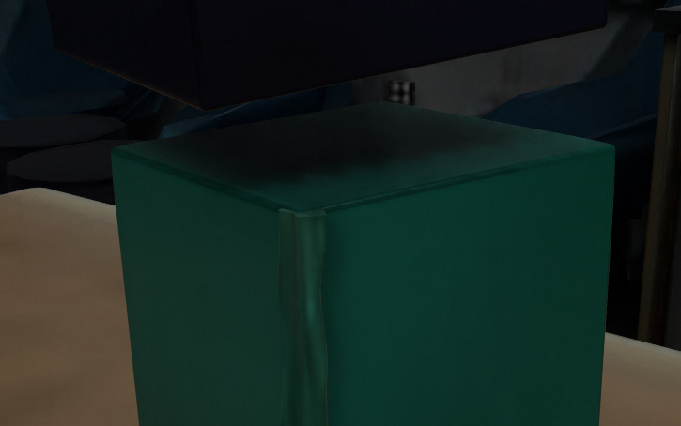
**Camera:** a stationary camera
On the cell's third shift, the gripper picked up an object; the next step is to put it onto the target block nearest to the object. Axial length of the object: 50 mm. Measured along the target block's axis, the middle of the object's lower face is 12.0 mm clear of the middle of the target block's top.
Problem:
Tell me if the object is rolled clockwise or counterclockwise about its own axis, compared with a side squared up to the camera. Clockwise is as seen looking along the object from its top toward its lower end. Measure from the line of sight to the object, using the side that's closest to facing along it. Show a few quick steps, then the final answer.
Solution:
Across its lower end, its midline runs from (116, 77) to (476, 9)
Square to the camera, that would run from (106, 60) to (514, 21)
So it's rolled about 27° counterclockwise
=> Counterclockwise
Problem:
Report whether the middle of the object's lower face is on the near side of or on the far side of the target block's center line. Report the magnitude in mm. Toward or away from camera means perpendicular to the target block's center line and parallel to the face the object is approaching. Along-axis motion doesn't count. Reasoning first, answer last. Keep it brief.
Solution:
Lower end at (307, 41), target block at (352, 145)
Gap along the axis ≈ 12.0 mm
Pushed straight on, it lands at (311, 140)
Its miss has a component of 7.5 px to the far side
Scale that way ≈ 1.68 px/mm
Offset = 7.5 / 1.68 = 4.5 mm
=> Far side, 4.5 mm
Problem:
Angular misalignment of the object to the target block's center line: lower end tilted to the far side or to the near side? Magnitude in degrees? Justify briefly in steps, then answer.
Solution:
If it were straight, the object would be seen about 83° from end-on
It's seen about 80° from end-on
Its top leans 83 - 80 = 3° to the near side, so its lower end points to the far side
=> Far side, 3°
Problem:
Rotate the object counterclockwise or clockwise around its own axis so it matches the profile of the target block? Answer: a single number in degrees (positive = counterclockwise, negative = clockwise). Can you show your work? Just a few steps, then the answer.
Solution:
Across its lower end, its midline runs from (116, 77) to (476, 9)
Matched to the target block, that would run from (125, 80) to (464, 7)
So it's rolled about 6° clockwise
=> 6
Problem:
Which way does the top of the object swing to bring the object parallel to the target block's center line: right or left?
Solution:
Right
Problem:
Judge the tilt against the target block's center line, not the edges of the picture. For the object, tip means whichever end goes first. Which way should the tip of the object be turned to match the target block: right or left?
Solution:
Left
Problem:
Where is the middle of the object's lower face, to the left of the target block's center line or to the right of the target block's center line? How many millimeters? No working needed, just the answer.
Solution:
Left, 5.1 mm
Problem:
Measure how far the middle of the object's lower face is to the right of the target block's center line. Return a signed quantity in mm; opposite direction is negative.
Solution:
-5.1
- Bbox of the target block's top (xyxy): [104, 98, 631, 216]
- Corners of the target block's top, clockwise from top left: (104, 146), (383, 98), (631, 144), (304, 216)
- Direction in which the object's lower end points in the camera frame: [0.10, 0.90, 0.43]
